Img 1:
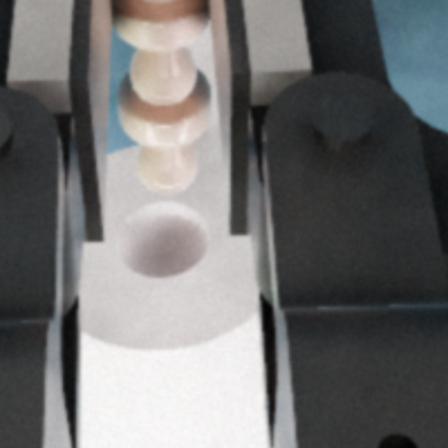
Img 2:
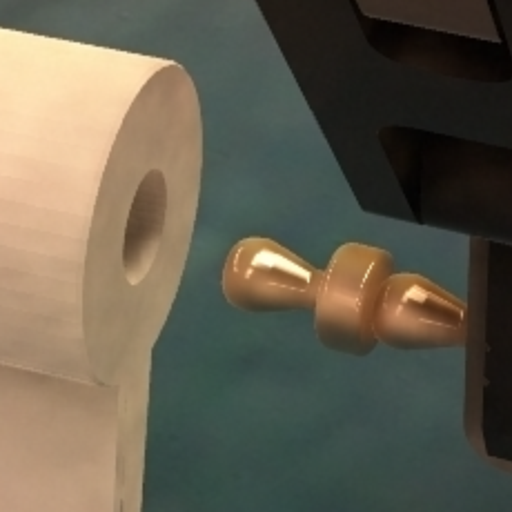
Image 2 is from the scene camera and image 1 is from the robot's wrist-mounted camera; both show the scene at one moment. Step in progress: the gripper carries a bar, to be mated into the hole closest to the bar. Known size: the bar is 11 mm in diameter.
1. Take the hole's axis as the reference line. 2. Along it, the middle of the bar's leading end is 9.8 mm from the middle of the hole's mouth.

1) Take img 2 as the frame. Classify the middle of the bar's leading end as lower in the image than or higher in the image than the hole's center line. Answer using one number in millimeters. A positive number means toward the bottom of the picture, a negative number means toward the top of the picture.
2.5
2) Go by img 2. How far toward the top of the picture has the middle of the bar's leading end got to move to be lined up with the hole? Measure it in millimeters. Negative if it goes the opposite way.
2.5
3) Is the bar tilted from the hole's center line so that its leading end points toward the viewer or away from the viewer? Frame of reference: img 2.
Away
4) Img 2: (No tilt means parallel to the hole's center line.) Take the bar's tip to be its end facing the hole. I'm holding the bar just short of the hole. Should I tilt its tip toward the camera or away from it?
Toward the camera.
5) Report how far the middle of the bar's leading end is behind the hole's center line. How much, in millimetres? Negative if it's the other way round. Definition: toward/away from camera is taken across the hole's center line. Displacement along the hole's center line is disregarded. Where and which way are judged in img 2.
0.1
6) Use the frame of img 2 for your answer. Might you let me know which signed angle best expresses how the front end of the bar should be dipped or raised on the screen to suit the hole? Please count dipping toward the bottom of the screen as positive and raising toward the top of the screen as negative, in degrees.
+1.6°
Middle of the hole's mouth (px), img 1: [162, 239]
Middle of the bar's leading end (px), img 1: [167, 177]
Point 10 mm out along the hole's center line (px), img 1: [155, 189]
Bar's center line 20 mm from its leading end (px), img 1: [162, 64]
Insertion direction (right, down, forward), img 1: [0.06, 0.71, 0.71]
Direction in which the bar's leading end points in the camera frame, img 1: [0.00, 0.70, 0.71]
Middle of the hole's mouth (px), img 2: [145, 226]
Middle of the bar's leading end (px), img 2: [230, 269]
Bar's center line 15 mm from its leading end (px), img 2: [369, 303]
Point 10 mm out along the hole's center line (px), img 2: [236, 245]
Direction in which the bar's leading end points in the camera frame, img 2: [-0.91, -0.24, 0.33]
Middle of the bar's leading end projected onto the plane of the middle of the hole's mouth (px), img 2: [140, 249]
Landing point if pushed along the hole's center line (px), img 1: [173, 226]
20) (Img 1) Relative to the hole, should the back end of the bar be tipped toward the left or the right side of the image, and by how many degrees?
Toward the left side, 3.1 degrees
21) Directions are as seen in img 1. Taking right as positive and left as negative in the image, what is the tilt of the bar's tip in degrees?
-3.1°
